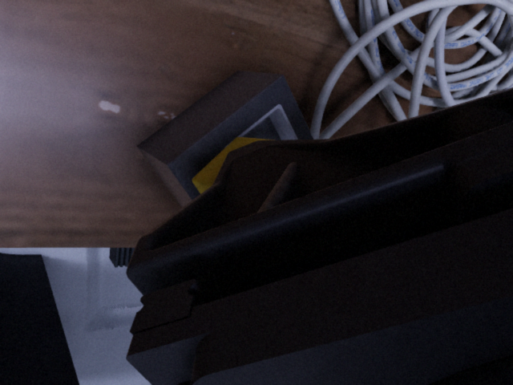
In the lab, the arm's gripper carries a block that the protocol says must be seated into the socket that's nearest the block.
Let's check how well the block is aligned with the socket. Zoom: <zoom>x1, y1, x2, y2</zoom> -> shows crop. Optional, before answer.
<zoom>10, 10, 320, 320</zoom>
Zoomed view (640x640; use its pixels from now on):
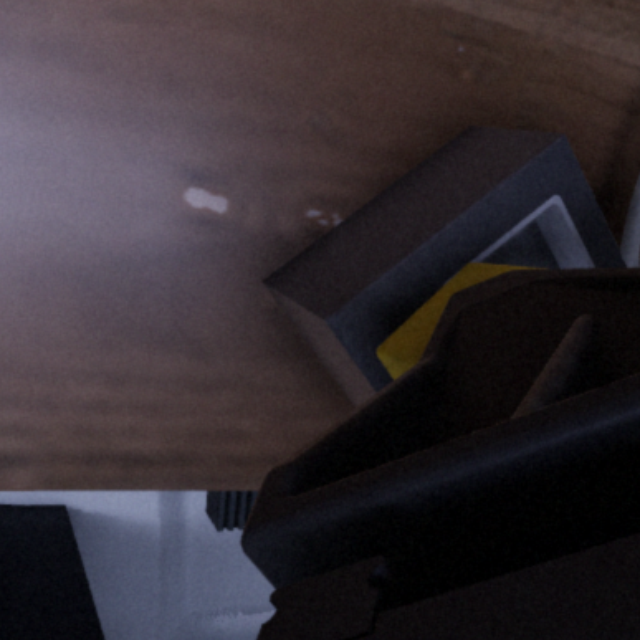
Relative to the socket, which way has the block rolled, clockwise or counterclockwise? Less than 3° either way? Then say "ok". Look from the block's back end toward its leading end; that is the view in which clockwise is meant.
ok
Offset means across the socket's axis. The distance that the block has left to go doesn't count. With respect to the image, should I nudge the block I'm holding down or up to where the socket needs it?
up
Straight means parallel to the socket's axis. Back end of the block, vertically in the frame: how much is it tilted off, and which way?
9.1°, up
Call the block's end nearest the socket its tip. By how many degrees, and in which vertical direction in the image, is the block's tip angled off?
9.1° down
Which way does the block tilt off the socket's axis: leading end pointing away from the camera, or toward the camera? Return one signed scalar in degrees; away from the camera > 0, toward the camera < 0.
-5.6
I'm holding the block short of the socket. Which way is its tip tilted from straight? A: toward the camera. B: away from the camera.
A
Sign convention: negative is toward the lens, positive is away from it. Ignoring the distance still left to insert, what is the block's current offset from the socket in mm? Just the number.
-14.3
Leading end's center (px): (455, 357)
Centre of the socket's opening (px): (534, 299)
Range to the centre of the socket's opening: 17.2 cm
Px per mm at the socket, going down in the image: 5.2
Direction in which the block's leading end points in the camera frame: [-0.64, -0.15, 0.75]
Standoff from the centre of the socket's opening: 5.2 mm
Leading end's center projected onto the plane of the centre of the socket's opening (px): (442, 350)
